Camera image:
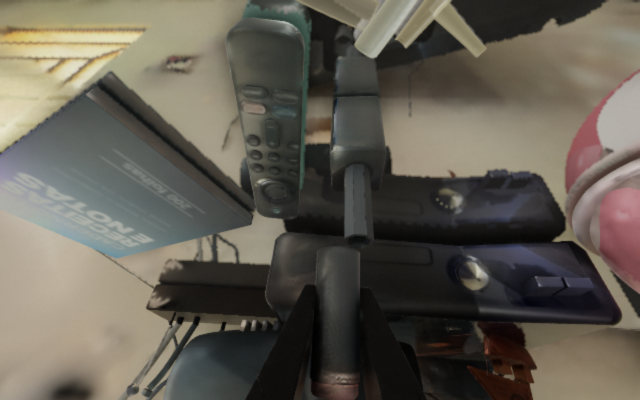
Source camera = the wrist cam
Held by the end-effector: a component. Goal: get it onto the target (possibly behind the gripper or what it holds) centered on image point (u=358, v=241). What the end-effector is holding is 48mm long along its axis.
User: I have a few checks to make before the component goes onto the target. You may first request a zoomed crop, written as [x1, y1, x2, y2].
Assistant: [260, 190, 470, 400]
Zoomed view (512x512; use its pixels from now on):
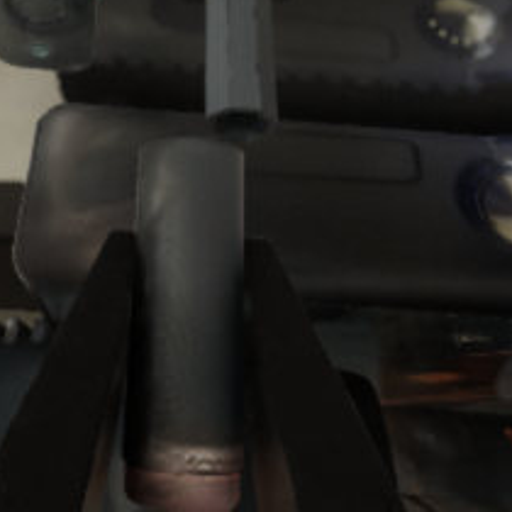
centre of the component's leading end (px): (191, 153)
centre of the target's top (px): (240, 125)
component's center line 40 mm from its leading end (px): (182, 438)
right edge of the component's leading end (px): (243, 155)
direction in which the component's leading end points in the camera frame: [0.06, -0.88, 0.47]
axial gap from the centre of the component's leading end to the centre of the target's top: 0.64 cm
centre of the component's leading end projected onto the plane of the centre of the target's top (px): (192, 119)
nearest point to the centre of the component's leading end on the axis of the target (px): (241, 159)
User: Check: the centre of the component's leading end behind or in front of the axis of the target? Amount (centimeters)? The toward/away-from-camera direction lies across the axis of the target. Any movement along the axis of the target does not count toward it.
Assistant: in front, 0.18 cm
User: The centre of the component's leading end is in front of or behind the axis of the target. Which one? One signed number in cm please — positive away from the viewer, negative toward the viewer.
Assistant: -0.18
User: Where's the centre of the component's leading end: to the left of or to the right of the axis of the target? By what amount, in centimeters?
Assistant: left, 0.83 cm
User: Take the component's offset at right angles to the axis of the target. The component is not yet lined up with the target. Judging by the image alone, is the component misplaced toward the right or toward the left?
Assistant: Toward the left
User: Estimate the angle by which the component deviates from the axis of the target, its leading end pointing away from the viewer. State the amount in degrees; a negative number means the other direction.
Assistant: -9
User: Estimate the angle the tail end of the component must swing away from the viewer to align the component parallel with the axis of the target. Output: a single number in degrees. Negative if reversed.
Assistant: -9
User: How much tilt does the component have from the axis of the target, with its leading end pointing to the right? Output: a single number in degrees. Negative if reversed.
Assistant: 1
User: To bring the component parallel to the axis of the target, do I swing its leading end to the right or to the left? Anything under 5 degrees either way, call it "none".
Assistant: none
